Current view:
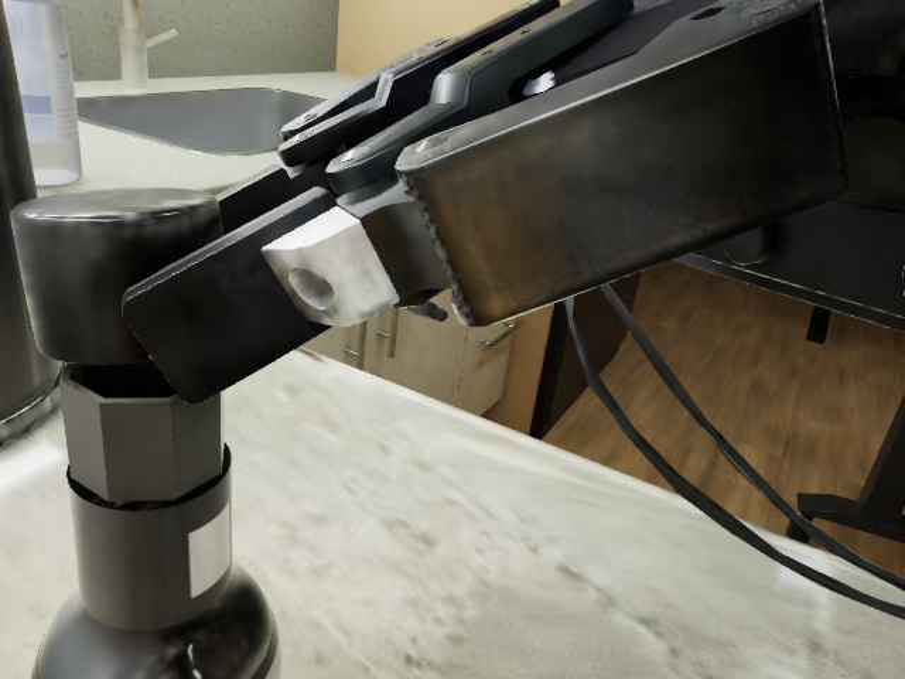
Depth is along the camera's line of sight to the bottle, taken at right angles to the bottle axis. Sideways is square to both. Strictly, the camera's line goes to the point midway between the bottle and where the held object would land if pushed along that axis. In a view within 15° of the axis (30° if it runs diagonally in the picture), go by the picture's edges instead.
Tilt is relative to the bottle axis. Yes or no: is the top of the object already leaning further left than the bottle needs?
yes
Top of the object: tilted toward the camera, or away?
Away
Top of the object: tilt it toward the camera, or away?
Toward
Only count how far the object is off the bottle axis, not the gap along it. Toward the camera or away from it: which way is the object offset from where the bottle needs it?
Away
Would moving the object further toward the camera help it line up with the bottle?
Yes
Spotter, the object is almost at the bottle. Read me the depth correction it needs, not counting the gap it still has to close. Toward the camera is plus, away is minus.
+4 mm
